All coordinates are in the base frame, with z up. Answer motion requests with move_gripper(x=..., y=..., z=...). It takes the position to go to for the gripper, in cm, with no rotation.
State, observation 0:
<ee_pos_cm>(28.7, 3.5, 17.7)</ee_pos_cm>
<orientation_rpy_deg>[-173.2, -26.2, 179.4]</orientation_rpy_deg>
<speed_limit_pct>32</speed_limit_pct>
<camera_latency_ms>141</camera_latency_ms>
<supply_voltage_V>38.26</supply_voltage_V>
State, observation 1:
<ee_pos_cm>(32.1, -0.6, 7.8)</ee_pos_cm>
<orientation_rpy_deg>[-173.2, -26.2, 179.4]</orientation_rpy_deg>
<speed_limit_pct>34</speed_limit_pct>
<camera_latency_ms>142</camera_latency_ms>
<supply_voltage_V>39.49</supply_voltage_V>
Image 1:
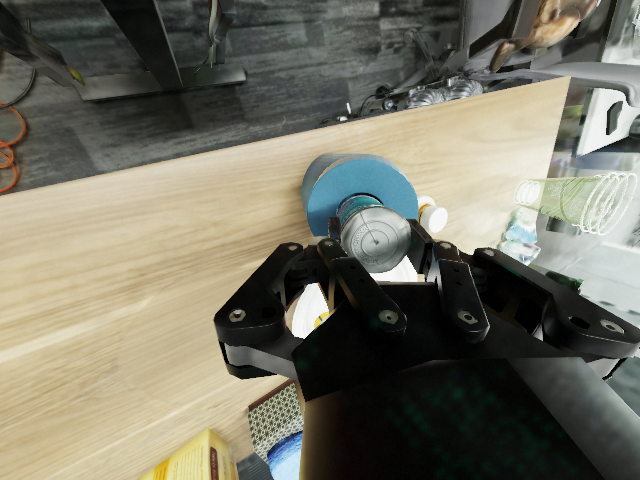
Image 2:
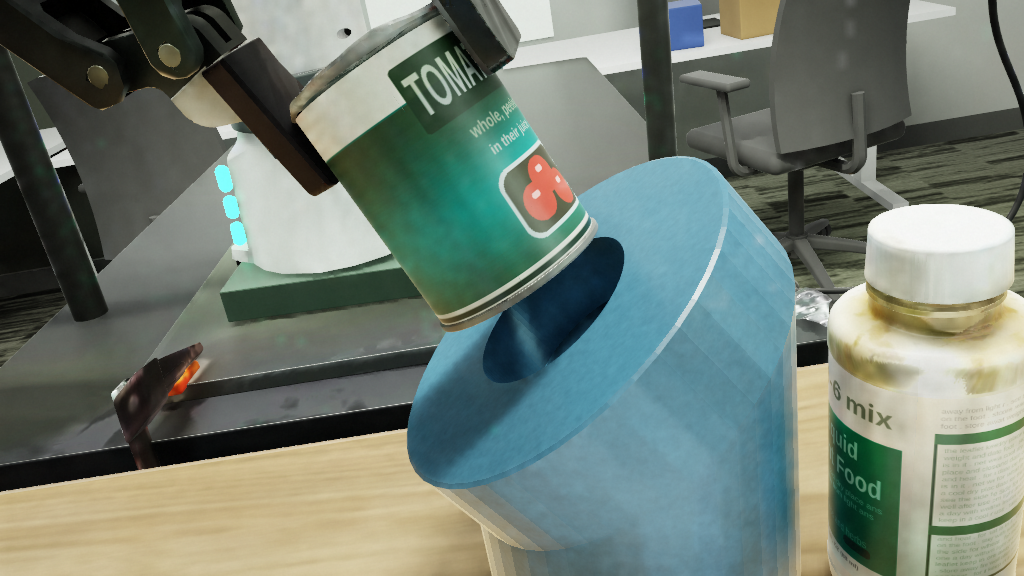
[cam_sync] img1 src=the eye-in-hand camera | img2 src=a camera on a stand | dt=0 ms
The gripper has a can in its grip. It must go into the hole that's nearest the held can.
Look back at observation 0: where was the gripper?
(28.7, 3.5, 17.7)
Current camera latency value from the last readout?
142 ms
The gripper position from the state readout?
(32.1, -0.6, 7.8)
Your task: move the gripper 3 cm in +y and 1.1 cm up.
move_gripper(x=32.1, y=2.4, z=8.9)
